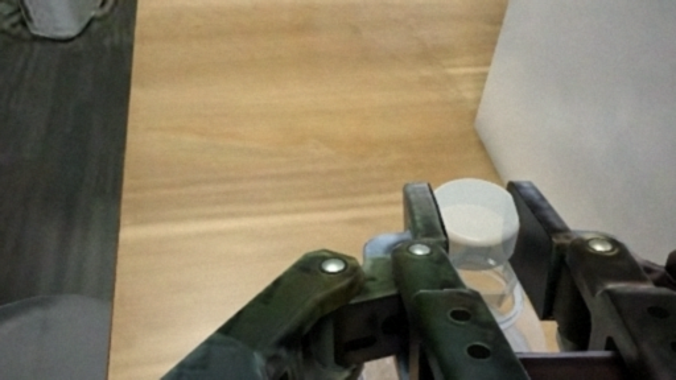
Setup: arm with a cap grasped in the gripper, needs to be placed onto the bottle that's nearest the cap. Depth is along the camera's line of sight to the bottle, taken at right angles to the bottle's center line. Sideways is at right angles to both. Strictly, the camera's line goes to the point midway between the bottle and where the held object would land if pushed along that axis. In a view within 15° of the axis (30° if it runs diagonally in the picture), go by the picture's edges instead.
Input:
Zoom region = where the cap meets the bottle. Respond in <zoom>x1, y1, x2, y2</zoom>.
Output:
<zoom>350, 170, 560, 380</zoom>
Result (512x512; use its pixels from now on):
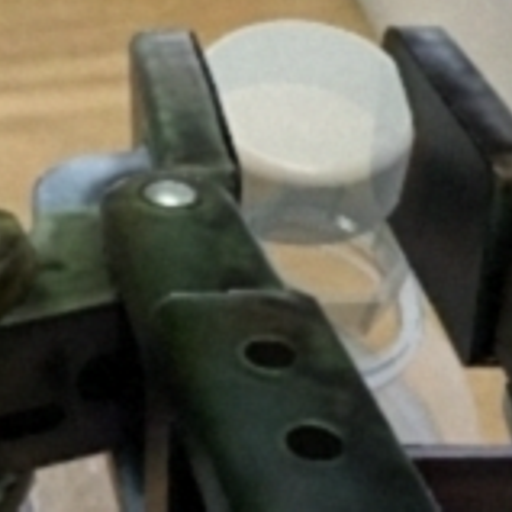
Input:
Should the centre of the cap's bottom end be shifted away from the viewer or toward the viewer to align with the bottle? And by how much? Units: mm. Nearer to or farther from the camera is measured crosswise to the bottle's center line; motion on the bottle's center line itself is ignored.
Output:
Away, 5.5 mm
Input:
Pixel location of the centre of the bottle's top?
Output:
(332, 239)
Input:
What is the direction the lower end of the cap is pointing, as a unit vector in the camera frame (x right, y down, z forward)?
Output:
[0.04, 0.73, 0.68]
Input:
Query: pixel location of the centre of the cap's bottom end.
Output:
(291, 160)
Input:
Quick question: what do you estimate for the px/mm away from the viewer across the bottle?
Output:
6.2
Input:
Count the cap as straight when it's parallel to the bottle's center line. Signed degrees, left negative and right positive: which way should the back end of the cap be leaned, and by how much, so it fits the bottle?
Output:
+6°
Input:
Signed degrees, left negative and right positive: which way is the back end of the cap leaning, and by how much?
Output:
-6°
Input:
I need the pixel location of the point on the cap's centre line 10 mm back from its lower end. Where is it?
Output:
(301, 98)
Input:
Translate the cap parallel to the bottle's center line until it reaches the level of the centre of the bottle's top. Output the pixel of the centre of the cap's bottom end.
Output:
(261, 248)
